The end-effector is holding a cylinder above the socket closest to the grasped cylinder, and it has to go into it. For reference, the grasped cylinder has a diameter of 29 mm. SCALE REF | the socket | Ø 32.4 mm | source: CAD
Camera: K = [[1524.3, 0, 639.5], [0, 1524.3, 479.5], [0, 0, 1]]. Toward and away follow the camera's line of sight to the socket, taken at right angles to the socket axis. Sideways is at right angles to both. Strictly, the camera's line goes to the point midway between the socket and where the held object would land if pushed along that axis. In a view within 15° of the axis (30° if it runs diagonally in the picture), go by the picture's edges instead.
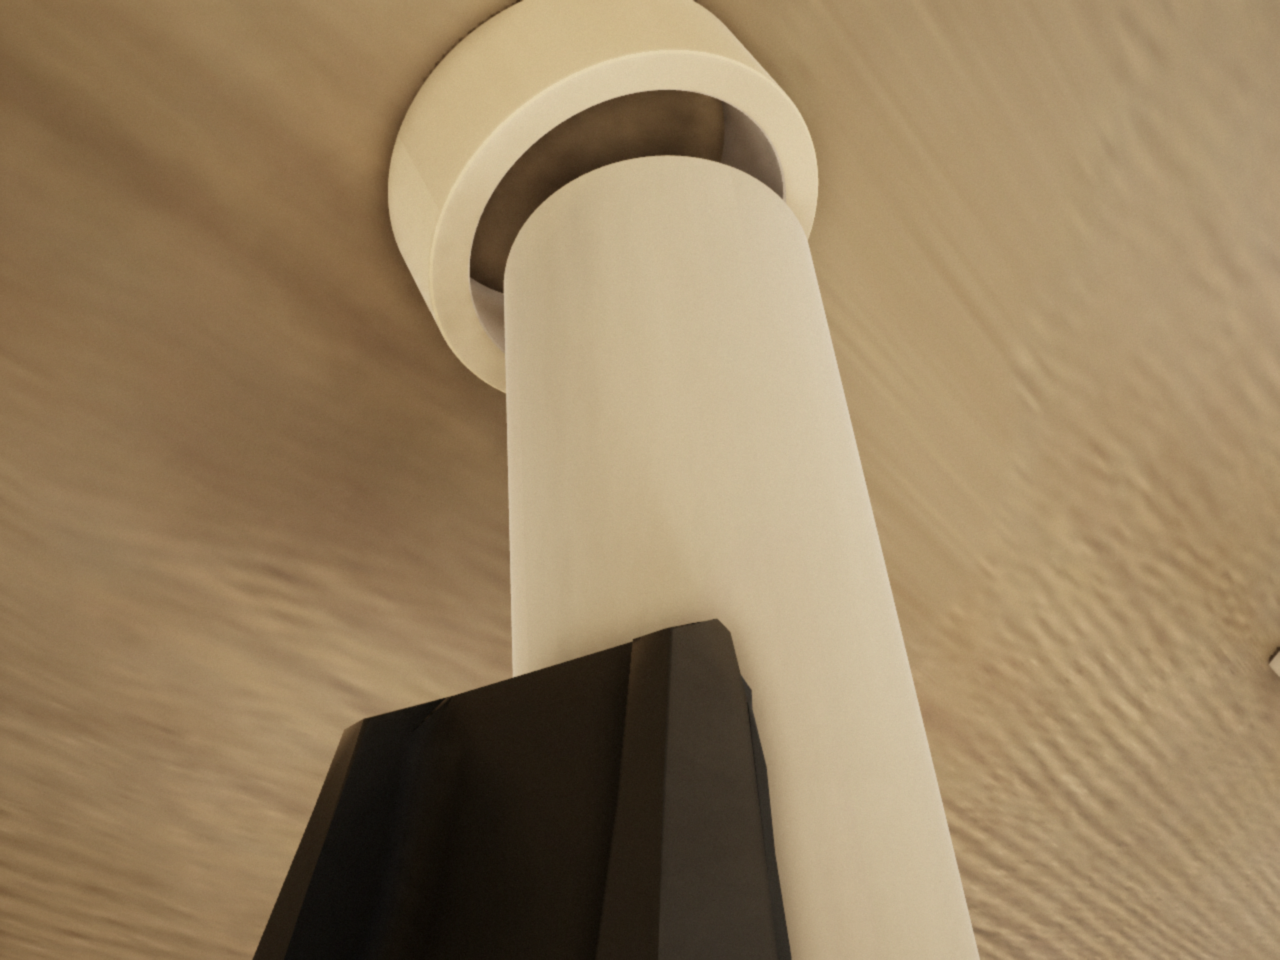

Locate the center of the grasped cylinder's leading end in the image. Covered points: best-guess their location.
(658, 283)

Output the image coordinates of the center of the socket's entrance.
(631, 245)

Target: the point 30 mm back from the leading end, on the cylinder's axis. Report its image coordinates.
(688, 518)

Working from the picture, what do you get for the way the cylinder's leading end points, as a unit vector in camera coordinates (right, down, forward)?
[-0.07, -0.72, 0.69]

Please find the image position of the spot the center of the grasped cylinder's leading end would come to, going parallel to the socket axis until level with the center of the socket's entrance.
(632, 245)

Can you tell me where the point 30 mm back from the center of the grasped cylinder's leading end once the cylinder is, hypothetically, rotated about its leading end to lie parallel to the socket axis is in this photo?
(800, 492)

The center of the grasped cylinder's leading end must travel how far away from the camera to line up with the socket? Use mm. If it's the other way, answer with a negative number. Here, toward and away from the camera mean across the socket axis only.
0.0

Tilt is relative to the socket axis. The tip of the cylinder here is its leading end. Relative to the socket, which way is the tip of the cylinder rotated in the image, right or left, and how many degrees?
Right, 17 degrees

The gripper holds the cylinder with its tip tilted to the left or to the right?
The tip is tilted to the right.
